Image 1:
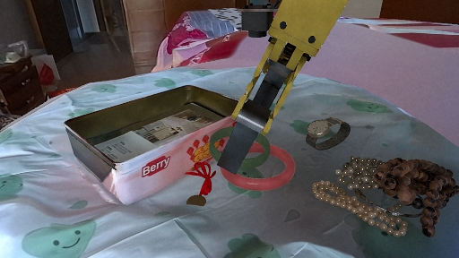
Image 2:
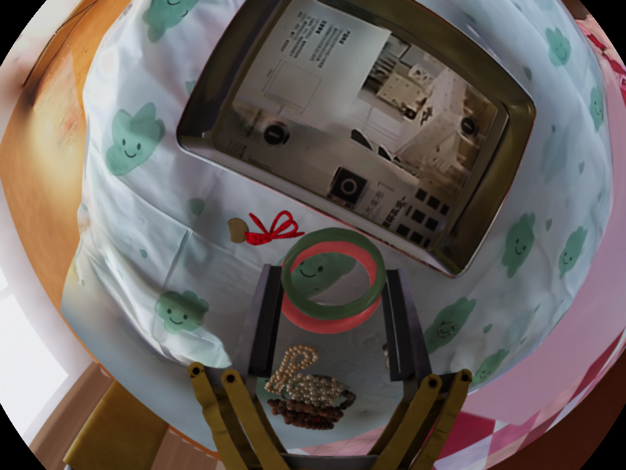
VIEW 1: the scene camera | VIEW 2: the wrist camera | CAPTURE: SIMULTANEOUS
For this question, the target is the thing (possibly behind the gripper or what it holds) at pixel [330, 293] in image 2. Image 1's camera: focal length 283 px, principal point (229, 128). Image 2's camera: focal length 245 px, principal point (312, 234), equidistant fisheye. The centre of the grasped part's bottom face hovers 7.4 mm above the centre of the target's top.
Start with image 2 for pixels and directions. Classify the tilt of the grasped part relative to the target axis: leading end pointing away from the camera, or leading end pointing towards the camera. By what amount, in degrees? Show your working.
If it were straight, the grasped part would be seen about 27° from end-on
It's seen about 34° from end-on
Its rear end leans 34 - 27 = 7° away from the camera, so its leading end points towards the camera
So: Towards, 7°

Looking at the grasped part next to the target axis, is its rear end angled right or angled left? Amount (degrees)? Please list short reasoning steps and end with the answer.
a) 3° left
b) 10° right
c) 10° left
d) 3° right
Leading end at (333, 272)
10 mm back along its center line: (334, 280)
If it were straight, that would be at (334, 279)
The difference has a component of 0.9 px left
At about 1.53 px/mm, that's 0.9 / 1.53 = 0.6 mm
Its rear end leans asin(0.6 / 10) = 3° that way, so its leading end points right
So: a

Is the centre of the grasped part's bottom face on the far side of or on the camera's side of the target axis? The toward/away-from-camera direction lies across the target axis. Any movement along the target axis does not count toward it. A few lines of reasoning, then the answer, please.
Image 2: leading end at (333, 272), target at (330, 293)
Image 1: leading end at (238, 150), target at (257, 159)
Let g be the gap along the axis, d the offset away from image 2's camera, and s the offset to the right in image 2
s ≈ 4.6 mm
In image 2 it looks -14.5 mm out along the axis: 0.53 g + 0.85 d - 0.02 s = -14.5
In image 1 it looks 9.3 mm out along the axis: 0.84 g - 0.03 d + 0.54 s = 9.3
Solving: g = 7.3 mm, d = -21.5 mm
So: Camera's side

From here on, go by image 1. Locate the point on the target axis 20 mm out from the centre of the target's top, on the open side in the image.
(257, 144)

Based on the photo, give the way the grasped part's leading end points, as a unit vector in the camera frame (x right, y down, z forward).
[-0.09, 0.85, 0.52]

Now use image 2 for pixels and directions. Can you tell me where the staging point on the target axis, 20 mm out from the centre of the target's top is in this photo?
(331, 309)

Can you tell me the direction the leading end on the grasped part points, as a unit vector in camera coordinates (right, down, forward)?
[0.04, -0.42, 0.91]

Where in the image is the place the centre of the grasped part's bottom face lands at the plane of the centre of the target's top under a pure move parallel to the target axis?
(332, 267)

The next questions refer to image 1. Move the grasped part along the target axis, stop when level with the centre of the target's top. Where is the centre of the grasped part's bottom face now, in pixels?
(238, 156)
